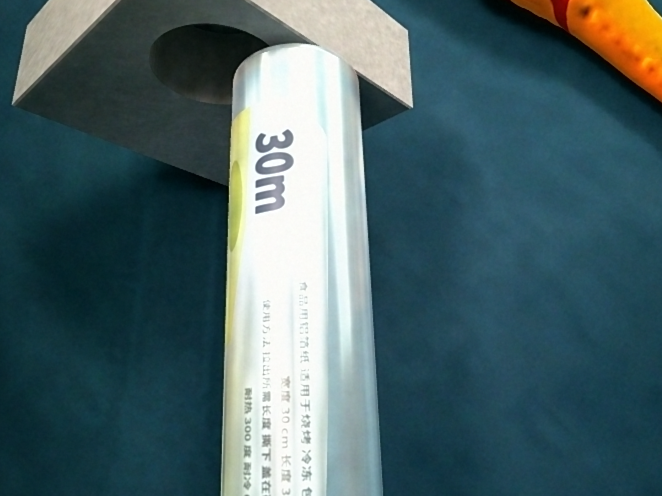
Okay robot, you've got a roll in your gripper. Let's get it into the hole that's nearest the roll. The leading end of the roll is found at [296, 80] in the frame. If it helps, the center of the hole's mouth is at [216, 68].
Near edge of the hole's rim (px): [213, 23]
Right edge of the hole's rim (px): [282, 72]
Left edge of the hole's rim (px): [148, 63]
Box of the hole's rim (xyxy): [148, 23, 282, 104]
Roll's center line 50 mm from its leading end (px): [298, 233]
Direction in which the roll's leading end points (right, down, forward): [-0.03, -0.94, 0.34]
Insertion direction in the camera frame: [-0.01, -0.94, 0.34]
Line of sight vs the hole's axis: 54.6°
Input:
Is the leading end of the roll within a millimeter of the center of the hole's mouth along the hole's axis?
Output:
Yes
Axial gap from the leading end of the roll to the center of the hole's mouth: 0.5 mm
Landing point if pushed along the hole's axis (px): [296, 78]
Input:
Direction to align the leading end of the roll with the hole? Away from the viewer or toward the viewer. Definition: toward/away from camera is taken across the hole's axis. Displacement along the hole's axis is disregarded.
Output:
Toward
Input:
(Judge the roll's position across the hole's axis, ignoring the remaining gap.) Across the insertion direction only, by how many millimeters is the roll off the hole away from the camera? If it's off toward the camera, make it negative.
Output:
+2.4 mm
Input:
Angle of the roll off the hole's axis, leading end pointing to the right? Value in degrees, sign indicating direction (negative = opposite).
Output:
-1.1
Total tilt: 1.3°
